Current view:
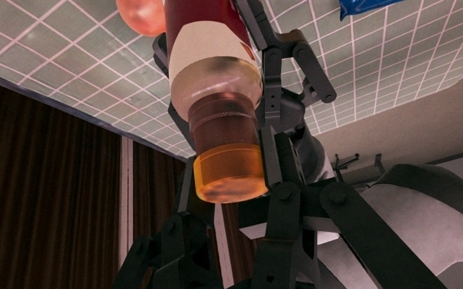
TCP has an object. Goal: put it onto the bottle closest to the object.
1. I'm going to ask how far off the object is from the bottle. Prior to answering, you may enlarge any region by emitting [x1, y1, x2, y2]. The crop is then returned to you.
[190, 90, 320, 220]
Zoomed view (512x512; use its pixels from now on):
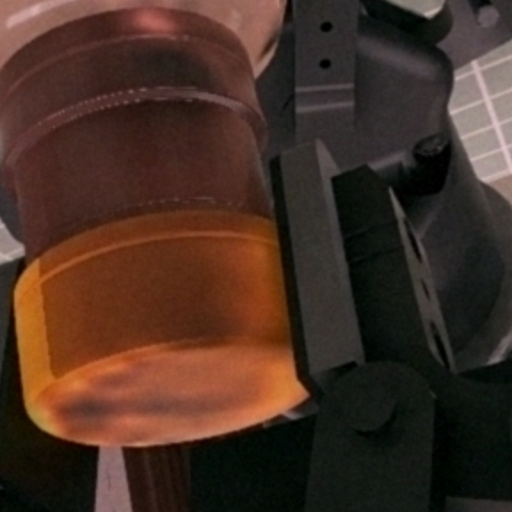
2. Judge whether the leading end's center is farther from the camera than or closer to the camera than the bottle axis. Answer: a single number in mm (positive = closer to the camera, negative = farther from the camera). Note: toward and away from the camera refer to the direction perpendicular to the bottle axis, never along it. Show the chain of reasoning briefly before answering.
Leading end at (162,284), bottle at (153,259)
Gap along the axis ≈ 3.8 mm
Pushed straight on, it lands at (157,258)
Its miss has a component of 0.1 px closer to the camera
Scale that way ≈ 2.82 px/mm
Offset = 0.1 / 2.82 = 0.0 mm
Answer: 0.0
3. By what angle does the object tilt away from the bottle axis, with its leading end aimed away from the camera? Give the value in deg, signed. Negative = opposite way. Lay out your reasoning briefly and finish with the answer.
Leading end at (162,284)
10 mm back along its center line: (173,353)
If it were straight, that would be at (176,354)
The difference has a component of 1.6 px closer to the camera
At about 2.27 px/mm, that's 1.6 / 2.27 = 0.7 mm
Its back end leans asin(0.7 / 10) = 4° that way, so its leading end points farther from the camera
Answer: 4
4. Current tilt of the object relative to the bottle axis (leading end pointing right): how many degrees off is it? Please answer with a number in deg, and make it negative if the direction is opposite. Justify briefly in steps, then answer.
Leading end at (162,284)
10 mm back along its center line: (173,353)
If it were straight, that would be at (176,354)
The difference has a component of 2.6 px left
At about 7.68 px/mm, that's 2.6 / 7.68 = 0.3 mm
Its back end leans asin(0.3 / 10) = 2° that way, so its leading end points right
Answer: 2
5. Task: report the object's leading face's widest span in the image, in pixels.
296 px
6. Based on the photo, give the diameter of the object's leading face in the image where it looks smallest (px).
127 px
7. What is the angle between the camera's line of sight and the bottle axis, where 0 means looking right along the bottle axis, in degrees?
67°
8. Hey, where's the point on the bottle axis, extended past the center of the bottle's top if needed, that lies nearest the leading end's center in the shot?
(158,285)
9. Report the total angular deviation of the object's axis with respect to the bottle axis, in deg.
5°
